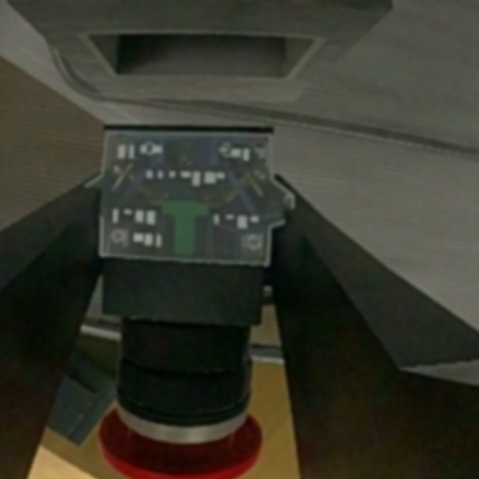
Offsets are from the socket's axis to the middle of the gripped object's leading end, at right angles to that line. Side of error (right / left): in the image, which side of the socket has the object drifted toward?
Left
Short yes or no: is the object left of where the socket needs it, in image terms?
Yes
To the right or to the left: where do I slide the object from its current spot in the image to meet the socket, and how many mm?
To the right, 1.2 mm
